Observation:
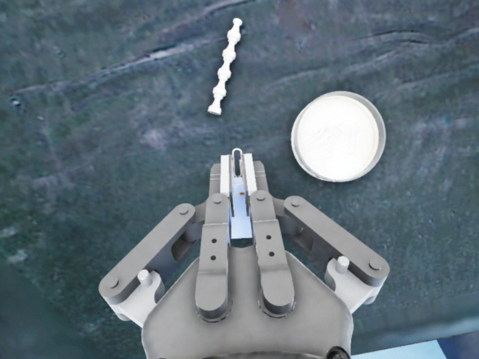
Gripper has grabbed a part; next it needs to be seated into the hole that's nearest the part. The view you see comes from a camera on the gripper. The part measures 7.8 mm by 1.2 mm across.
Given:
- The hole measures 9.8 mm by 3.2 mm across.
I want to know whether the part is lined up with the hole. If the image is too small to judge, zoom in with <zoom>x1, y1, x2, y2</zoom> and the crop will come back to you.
<zoom>180, 120, 280, 220</zoom>
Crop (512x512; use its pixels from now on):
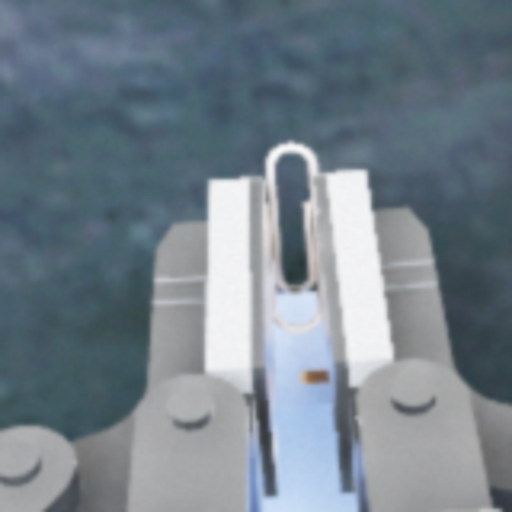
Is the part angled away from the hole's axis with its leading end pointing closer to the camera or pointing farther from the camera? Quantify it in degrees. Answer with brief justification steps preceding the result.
Leading end at (299, 332)
20 mm back along its center line: (290, 202)
If it were straight, that would be at (292, 202)
The difference has a component of 1.1 px farther from the camera
At about 3.47 px/mm, that's 1.1 / 3.47 = 0.3 mm
Its tail end leans asin(0.3 / 20) = 1° that way, so its leading end points closer to the camera
So: 1° closer
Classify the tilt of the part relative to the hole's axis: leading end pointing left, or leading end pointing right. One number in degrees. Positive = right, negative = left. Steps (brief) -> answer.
Leading end at (299, 332)
20 mm back along its center line: (290, 202)
If it were straight, that would be at (292, 202)
The difference has a component of 2.9 px left
At about 7.65 px/mm, that's 2.9 / 7.65 = 0.4 mm
Its tail end leans asin(0.4 / 20) = 1° that way, so its leading end points right
So: +1
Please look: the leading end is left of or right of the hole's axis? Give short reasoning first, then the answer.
Leading end at (299, 332), hole at (337, 375)
Gap along the axis ≈ 7.4 mm
Pushed straight in, it lands at (302, 377)
Its miss has a component of 35.3 px left
Scale that way ≈ 7.15 px/mm
Offset = 35.3 / 7.15 = 4.9 mm
So: Left
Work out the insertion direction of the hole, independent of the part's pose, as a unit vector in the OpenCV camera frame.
[0.04, 0.86, 0.51]
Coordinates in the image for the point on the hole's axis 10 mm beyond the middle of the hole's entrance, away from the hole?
(335, 314)
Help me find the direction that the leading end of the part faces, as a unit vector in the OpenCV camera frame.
[0.06, 0.87, 0.50]
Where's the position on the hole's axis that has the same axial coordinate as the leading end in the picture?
(335, 330)
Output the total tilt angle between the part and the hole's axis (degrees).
1
